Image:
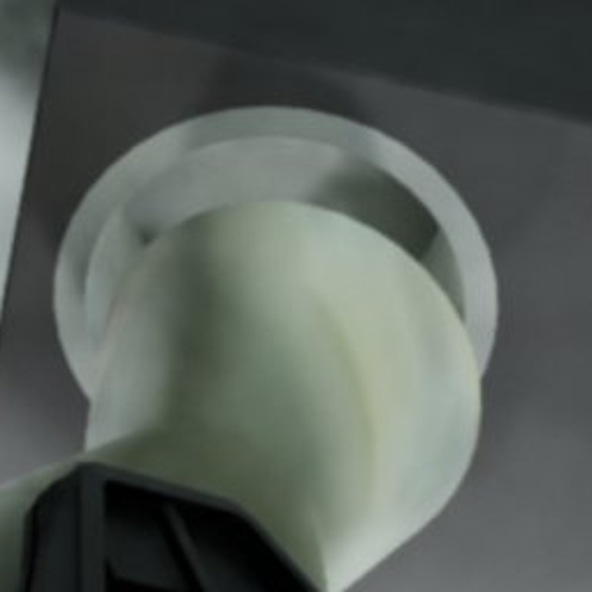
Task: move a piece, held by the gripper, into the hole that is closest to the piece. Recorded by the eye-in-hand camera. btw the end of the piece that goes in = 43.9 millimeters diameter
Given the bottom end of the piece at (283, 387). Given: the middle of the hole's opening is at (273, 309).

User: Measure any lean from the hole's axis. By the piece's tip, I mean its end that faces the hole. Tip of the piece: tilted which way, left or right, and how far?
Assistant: 11.8° to the right
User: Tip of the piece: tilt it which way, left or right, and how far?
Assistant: 11.8° to the left
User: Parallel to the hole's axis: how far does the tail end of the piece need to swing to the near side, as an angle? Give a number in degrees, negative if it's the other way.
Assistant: -6.8
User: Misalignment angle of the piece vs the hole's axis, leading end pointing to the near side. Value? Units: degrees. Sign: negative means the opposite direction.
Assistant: -6.8
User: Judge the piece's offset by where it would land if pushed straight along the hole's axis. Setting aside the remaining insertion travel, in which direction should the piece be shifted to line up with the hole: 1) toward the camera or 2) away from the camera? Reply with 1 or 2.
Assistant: 2
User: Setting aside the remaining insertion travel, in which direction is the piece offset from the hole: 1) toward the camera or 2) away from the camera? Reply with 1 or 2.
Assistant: 1
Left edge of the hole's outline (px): (85, 293)
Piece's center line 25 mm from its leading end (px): (224, 491)
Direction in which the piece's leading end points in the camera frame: [0.28, -0.26, 0.93]
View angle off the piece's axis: 28.1°
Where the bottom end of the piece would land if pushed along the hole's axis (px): (291, 278)
